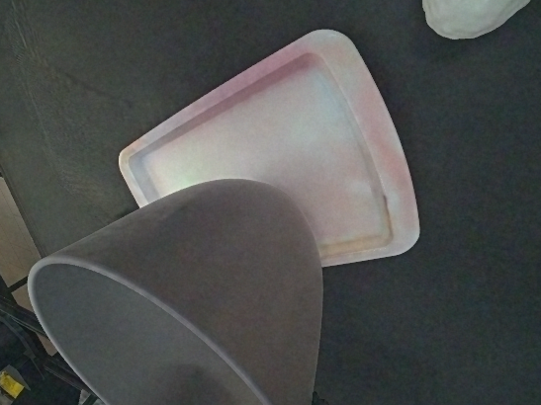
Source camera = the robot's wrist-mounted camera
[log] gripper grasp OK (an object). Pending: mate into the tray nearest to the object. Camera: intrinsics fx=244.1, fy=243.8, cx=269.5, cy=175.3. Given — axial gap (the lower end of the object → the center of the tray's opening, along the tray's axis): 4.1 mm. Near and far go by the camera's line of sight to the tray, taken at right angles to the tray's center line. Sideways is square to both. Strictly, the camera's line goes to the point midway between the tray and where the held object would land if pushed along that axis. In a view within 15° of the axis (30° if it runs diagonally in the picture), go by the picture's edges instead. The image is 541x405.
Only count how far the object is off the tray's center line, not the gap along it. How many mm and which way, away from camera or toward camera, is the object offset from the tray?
6.9 mm away from the camera.
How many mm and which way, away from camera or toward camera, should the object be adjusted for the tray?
6.9 mm toward the camera.
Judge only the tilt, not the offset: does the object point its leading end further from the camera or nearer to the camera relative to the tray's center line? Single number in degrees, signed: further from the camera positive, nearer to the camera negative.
-1
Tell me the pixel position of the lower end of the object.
(259, 226)
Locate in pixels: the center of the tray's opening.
(240, 196)
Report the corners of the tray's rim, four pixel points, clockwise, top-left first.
(121, 160), (326, 40), (405, 245), (195, 276)
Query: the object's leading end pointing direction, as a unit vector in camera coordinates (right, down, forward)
[0.37, -0.38, 0.85]
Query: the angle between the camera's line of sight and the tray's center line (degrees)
39°
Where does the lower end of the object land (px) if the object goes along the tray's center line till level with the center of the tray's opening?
(261, 223)
